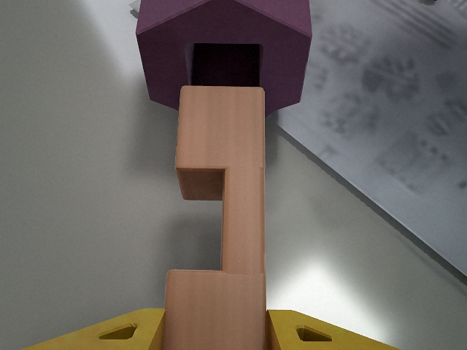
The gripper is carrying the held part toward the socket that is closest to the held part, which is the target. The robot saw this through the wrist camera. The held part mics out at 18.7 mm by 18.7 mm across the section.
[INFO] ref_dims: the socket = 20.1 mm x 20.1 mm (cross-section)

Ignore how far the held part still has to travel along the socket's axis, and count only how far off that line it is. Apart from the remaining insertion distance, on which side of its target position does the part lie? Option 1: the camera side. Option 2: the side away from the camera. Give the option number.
1
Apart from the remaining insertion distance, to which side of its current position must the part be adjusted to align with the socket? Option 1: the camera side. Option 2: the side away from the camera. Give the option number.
2
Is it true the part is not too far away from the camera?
Yes
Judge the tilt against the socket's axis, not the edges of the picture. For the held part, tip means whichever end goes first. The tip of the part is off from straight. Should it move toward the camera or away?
away
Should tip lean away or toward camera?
away
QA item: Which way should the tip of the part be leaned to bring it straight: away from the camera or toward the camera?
The tip should be leaned 7° away from the camera.
